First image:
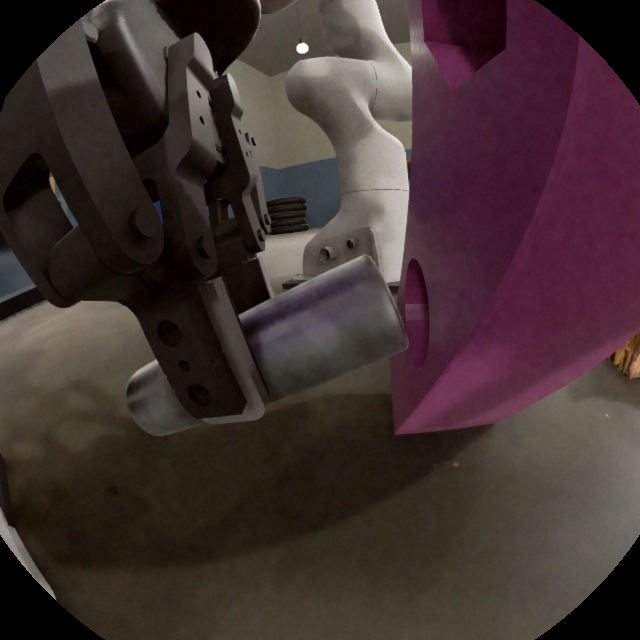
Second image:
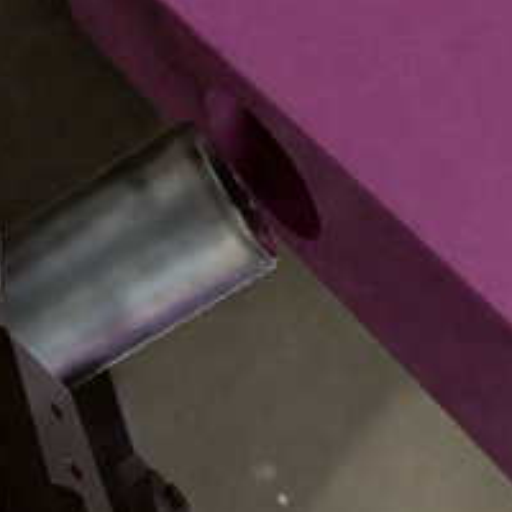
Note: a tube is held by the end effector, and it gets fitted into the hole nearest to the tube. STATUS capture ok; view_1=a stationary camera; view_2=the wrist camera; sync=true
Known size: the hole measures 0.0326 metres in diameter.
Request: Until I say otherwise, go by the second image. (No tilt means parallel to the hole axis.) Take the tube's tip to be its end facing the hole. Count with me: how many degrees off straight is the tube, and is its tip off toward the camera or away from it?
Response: 21 degrees, toward the camera.
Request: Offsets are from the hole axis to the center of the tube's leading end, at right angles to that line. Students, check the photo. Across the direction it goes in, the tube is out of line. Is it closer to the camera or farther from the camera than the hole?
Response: Closer
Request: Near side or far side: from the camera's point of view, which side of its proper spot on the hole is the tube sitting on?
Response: Near side
